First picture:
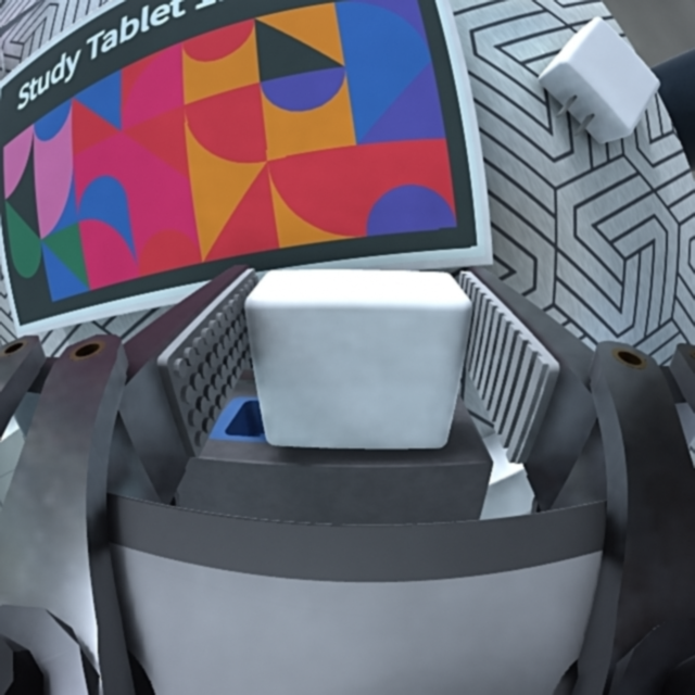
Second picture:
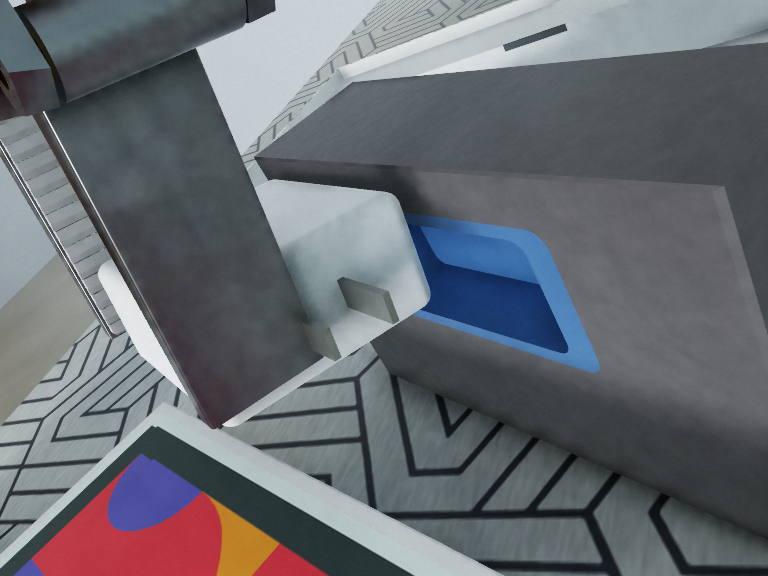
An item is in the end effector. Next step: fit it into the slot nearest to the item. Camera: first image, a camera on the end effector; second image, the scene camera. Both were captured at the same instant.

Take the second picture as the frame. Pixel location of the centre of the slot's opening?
(446, 277)
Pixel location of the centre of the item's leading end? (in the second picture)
(349, 231)
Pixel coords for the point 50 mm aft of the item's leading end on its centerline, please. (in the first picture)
(358, 282)
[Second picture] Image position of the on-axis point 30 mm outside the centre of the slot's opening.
(351, 367)
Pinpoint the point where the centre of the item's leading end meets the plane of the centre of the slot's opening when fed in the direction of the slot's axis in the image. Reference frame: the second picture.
(367, 216)
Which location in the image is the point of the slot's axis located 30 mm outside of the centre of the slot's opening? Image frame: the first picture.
(302, 345)
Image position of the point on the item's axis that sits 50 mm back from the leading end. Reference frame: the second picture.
(154, 340)
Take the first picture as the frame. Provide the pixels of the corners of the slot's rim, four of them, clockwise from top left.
(245, 400), (385, 401), (388, 439), (222, 434)
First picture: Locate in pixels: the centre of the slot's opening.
(308, 418)
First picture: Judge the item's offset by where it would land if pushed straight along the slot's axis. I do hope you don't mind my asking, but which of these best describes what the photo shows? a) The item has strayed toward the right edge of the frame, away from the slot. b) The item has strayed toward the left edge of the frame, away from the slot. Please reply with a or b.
a
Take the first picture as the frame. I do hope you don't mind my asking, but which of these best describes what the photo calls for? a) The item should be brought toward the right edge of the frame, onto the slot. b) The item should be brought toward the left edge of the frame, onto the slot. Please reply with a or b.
b
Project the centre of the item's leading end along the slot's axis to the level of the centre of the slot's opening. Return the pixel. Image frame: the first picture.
(357, 440)
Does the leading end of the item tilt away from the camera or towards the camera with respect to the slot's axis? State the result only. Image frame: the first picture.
Away
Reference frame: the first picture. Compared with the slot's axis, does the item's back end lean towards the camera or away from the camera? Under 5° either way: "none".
Towards
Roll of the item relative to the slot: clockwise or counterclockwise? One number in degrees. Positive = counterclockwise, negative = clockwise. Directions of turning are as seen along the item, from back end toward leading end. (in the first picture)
+1
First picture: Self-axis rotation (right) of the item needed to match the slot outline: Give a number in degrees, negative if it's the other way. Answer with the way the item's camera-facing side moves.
-1
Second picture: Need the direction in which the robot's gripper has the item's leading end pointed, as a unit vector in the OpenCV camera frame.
[0.78, -0.47, 0.41]
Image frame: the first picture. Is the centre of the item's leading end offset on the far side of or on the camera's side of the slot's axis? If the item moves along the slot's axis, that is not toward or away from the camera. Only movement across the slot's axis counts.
Camera's side
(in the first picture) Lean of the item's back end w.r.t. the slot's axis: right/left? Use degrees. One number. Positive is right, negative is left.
+1
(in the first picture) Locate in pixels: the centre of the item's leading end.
(356, 425)
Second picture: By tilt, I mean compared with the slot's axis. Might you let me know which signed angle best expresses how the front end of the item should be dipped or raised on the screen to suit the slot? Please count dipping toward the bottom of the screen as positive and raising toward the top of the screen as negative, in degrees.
-10°
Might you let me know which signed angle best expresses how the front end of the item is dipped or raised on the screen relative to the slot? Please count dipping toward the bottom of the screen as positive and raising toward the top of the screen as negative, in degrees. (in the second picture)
+10°
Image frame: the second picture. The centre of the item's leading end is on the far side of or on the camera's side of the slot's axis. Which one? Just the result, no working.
Far side
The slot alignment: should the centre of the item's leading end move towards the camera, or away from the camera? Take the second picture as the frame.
Towards
